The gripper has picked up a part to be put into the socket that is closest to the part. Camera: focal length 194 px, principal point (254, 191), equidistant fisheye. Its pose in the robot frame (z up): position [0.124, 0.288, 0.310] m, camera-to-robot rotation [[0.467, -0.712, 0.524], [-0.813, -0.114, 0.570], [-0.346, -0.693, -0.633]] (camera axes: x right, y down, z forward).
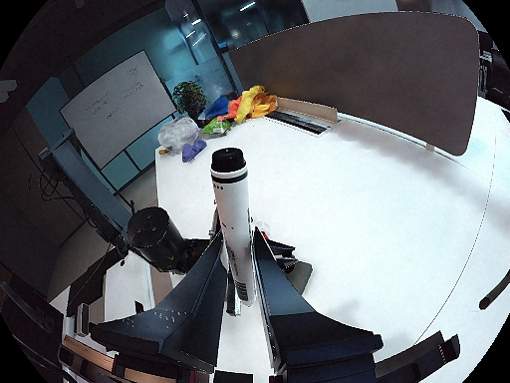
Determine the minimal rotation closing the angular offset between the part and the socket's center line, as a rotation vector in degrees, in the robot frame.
[0, 0, 0]
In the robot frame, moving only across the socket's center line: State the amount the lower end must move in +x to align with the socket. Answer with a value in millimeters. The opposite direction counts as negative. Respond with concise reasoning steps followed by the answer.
Move right ≈ -7.5 mm, along [0.75, -0.66, 0.00]
Move away from the camera ≈ -2.6 mm, along [0.66, 0.75, 0.00]
x: -7.5 × 0.75 + -2.6 × 0.66 = -7.3 mm
=> -7.3
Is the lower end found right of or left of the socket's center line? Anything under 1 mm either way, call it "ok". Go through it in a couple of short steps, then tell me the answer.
Lower end at (291, 262), socket at (288, 267)
Gap along the axis ≈ 6.8 mm
Pushed straight in, it lands at (292, 264)
Its miss has a component of 4.7 px right
Scale that way ≈ 0.63 px/mm
Offset = 4.7 / 0.63 = 7.5 mm
=> Right
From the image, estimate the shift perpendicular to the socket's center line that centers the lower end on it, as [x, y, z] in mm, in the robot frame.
[-7.3, 3.0, 0.0]
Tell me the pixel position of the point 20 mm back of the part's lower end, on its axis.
(288, 257)
